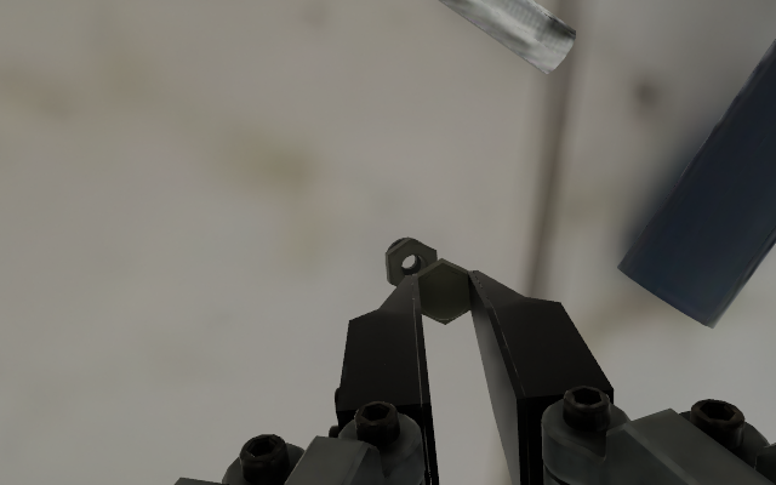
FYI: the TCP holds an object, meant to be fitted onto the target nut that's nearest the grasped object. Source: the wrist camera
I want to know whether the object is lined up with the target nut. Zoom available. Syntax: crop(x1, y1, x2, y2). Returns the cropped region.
crop(380, 220, 510, 350)
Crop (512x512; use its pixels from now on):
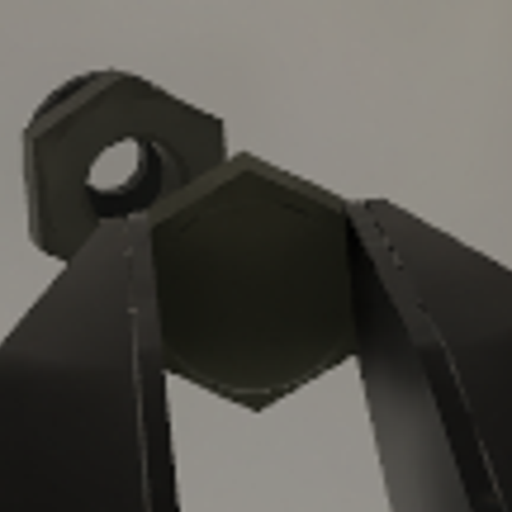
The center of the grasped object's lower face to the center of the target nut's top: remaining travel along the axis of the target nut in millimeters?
Can't tell exactly from nearly end-on: about 26 to 44 mm. A side view would settle it.
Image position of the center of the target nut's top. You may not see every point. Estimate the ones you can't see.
(136, 186)
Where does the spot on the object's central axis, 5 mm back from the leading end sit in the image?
(254, 299)
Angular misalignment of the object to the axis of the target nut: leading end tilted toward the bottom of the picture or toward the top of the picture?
Up
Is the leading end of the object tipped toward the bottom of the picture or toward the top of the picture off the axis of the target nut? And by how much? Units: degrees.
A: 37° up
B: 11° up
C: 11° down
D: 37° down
B
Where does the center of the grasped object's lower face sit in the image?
(246, 267)
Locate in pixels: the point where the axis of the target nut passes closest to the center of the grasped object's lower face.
(247, 263)
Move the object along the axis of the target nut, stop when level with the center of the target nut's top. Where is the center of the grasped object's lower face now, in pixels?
(135, 190)
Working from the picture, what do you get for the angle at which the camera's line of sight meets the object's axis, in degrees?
22°
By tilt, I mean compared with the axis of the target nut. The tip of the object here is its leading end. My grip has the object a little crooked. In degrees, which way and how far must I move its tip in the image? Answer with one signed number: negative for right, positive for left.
10°
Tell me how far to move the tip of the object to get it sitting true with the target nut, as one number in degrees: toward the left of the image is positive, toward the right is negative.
10°
